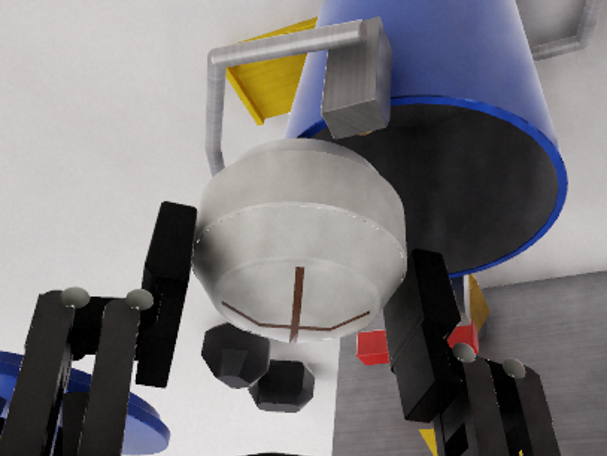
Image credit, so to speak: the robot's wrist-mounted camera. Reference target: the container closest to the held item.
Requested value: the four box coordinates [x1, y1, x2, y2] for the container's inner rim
[277, 104, 557, 277]

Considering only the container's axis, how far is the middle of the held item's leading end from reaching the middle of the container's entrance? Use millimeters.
1.4 mm

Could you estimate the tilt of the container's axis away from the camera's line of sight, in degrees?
52°

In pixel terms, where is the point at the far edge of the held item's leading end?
(304, 242)

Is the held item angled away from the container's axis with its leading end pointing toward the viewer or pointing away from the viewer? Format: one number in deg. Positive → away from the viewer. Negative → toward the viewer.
+1

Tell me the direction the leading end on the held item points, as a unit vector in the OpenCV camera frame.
[0.05, -0.85, 0.52]

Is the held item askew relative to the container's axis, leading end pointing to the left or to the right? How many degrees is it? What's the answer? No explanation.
left, 3°

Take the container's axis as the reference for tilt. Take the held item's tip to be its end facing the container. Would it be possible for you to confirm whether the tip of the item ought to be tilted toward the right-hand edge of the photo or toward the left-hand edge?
It ought to be tilted toward the right-hand edge.

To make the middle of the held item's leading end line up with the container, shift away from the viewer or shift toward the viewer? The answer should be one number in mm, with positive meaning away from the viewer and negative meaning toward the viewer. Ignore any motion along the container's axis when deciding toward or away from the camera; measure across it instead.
+4.3

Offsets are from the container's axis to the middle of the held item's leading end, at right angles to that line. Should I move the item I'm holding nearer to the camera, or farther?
I should move it farther.

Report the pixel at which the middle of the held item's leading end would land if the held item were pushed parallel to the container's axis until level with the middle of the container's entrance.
(302, 189)

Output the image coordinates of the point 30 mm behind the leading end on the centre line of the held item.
(295, 309)

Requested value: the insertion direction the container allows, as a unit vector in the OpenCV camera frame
[0.10, -0.86, 0.51]

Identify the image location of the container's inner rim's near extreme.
(431, 103)

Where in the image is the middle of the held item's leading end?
(302, 194)

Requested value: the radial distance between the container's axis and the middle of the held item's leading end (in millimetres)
25.5 mm
